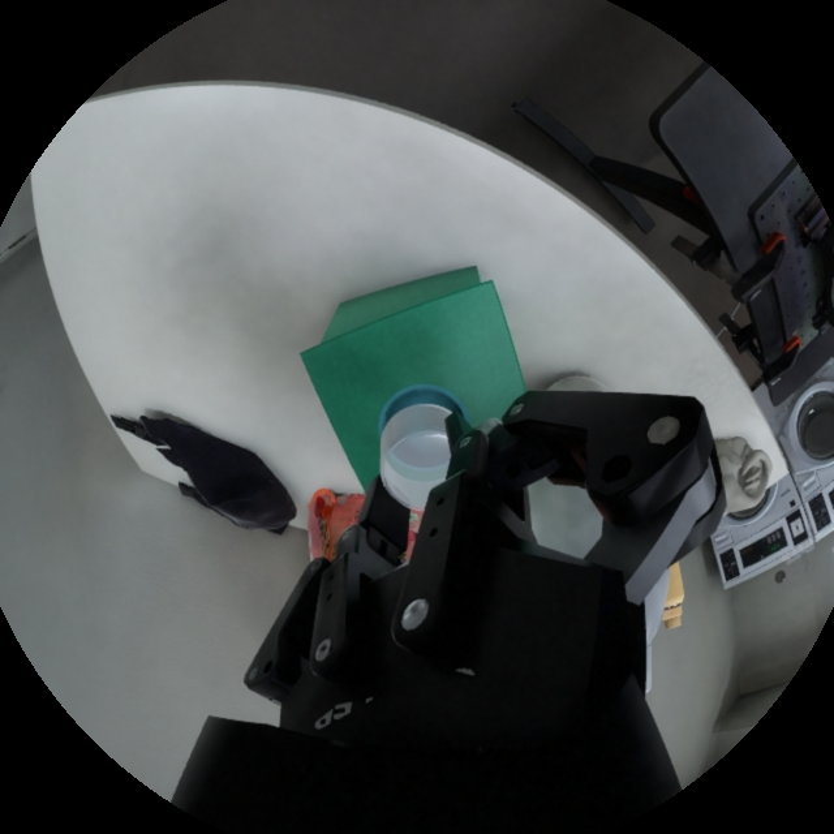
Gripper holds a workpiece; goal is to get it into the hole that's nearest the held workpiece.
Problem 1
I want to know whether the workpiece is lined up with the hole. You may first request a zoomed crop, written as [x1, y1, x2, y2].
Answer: [360, 340, 520, 500]
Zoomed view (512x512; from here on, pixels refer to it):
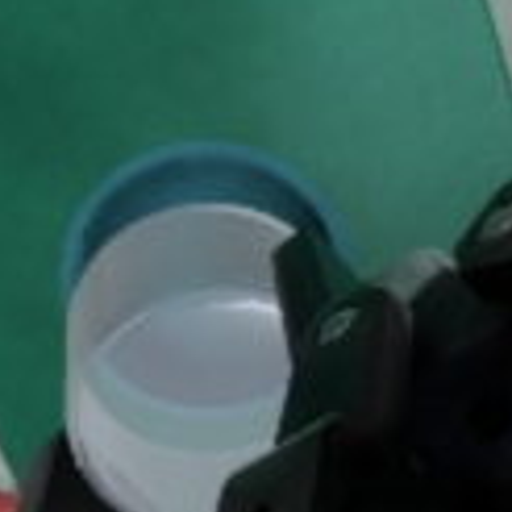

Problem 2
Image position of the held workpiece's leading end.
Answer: x=208, y=338

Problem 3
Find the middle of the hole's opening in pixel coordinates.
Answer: x=206, y=288

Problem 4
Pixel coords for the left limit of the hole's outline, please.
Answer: x=70, y=287

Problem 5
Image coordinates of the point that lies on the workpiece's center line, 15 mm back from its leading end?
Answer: x=214, y=385

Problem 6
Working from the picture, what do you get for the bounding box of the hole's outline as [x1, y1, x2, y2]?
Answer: [74, 155, 340, 408]

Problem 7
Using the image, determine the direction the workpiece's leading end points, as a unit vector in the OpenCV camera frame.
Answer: [-0.04, -0.38, 0.93]

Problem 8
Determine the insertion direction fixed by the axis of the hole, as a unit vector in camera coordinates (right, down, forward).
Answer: [0.03, -0.33, 0.94]

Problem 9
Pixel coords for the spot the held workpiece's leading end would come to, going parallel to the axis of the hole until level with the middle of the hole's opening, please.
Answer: x=208, y=298

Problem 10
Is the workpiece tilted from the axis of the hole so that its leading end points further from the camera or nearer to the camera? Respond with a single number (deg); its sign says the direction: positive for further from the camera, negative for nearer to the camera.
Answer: -2.6

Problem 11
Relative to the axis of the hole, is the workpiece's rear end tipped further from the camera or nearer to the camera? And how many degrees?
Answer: 2.6° further

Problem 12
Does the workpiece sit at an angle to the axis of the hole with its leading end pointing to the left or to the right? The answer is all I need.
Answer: left

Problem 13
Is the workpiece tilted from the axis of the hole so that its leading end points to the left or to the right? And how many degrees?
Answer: 3.9° left

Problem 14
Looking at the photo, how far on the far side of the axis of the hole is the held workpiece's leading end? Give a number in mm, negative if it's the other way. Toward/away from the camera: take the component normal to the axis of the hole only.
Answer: +2.0
